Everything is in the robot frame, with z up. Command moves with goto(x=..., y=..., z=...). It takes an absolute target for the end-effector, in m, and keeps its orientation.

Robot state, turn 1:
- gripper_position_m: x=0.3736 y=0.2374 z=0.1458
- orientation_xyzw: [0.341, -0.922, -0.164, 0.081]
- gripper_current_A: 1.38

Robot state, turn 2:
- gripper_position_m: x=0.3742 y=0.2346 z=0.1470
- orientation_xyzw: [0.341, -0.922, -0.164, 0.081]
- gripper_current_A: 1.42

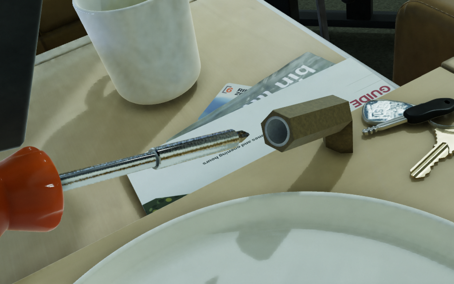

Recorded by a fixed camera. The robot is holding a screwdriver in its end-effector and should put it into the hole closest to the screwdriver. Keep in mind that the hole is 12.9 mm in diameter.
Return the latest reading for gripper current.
1.42 A
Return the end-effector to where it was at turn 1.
goto(x=0.3736, y=0.2374, z=0.1458)
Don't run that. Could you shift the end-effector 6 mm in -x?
goto(x=0.3682, y=0.2346, z=0.1470)
